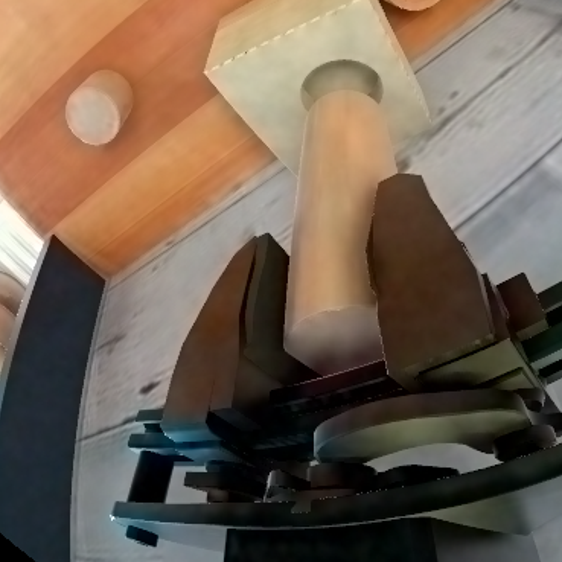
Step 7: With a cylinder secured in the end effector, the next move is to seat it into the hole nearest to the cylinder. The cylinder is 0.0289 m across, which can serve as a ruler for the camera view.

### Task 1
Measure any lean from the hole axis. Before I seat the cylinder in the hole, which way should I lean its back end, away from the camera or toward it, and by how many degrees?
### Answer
Away from the camera, by 16 degrees.
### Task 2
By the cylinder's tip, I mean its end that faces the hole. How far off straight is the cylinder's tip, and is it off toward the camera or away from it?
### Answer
16°, away from the camera
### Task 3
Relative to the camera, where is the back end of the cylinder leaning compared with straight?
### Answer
Toward the camera
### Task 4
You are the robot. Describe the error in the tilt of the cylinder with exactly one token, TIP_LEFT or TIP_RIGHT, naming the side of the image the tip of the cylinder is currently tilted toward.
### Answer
TIP_RIGHT
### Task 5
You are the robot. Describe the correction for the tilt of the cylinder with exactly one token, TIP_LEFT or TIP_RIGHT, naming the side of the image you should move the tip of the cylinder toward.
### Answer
TIP_LEFT
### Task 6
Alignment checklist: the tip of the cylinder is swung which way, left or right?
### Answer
right
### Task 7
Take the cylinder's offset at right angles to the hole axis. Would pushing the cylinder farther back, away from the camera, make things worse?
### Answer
Yes
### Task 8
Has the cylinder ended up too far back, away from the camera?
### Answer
Yes
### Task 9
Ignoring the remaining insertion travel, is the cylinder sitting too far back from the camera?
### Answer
Yes.
